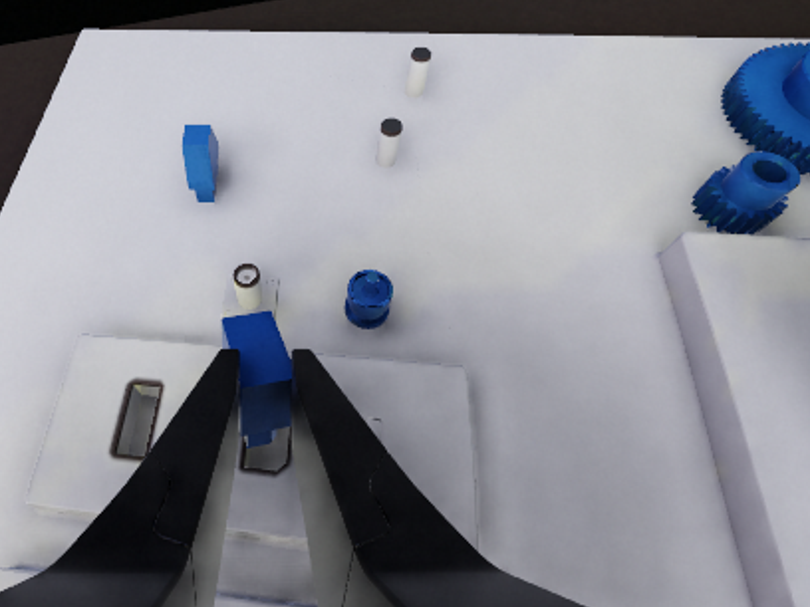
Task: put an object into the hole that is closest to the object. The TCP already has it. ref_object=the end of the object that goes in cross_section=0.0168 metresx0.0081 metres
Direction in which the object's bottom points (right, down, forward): [-0.03, 0.76, 0.65]
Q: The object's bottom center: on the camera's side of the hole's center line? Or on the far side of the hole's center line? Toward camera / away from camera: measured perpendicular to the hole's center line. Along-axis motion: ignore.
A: Far side
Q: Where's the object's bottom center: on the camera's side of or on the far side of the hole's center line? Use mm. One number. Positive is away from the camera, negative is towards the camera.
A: +0.9
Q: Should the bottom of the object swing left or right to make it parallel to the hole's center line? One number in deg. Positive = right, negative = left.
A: +10
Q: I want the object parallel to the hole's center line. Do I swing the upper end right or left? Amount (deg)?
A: Left, 10°
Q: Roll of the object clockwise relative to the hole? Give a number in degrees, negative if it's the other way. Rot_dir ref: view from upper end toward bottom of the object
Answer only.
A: -21
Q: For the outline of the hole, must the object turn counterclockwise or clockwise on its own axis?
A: Clockwise
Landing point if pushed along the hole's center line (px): (259,431)
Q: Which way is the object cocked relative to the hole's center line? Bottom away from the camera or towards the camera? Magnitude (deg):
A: Towards, 17°
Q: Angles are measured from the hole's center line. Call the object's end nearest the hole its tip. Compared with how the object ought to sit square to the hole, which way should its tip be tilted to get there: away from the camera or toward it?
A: Away from the camera
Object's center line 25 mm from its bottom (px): (256,349)
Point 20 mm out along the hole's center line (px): (263,410)
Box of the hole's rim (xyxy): [244, 395, 290, 470]
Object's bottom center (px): (255,416)
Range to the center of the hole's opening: 15.4 cm
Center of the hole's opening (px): (268,432)
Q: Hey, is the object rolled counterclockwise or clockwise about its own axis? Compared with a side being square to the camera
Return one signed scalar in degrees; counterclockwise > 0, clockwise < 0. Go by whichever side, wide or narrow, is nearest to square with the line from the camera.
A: +15
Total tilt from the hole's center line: 20°
